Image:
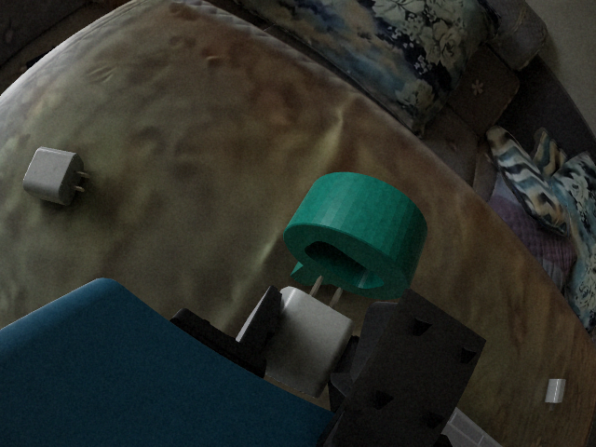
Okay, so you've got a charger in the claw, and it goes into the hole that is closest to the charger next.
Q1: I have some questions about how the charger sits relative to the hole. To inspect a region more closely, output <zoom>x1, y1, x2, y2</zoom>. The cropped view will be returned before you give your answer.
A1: <zoom>210, 190, 450, 430</zoom>
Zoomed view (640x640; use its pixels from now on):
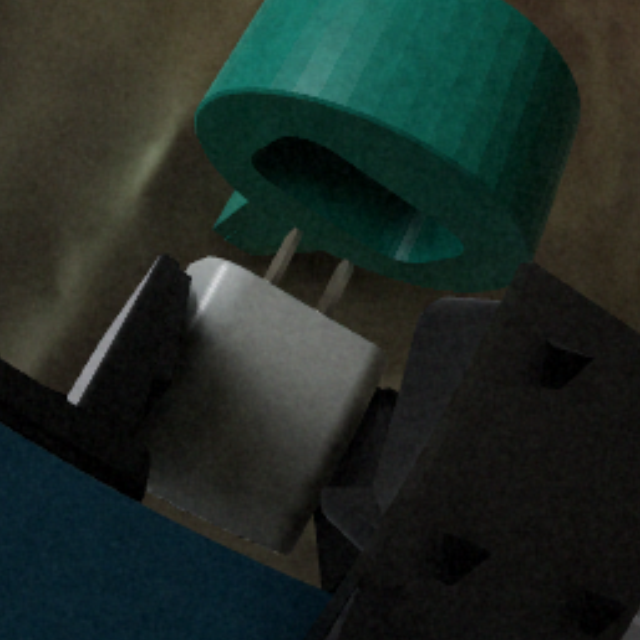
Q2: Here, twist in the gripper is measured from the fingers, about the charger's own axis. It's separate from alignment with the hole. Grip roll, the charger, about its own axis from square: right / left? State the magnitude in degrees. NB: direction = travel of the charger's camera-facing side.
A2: 1° right
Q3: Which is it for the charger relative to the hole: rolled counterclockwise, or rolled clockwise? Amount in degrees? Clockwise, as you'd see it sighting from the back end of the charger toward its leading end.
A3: 2° counterclockwise
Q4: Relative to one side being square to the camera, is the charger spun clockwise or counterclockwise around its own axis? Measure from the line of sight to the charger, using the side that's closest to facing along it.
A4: clockwise
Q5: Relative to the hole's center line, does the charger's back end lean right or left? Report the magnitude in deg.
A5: 0°
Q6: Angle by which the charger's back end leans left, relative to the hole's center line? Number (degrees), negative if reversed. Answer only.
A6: 0
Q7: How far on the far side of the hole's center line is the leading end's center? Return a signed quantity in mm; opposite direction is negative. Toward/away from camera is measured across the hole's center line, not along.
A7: -5.0
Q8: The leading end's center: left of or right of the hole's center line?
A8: left
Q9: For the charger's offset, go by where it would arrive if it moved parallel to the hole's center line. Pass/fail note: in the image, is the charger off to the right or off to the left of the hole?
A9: Off to the left
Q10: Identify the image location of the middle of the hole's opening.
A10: (355, 205)
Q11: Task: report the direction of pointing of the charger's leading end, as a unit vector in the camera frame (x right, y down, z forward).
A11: [0.47, -0.78, 0.42]
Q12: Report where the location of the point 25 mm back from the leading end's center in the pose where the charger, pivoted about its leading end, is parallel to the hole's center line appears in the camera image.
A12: (266, 353)
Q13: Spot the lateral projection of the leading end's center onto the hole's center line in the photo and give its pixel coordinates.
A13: (329, 256)
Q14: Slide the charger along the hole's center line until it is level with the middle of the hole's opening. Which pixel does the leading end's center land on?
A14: (349, 193)
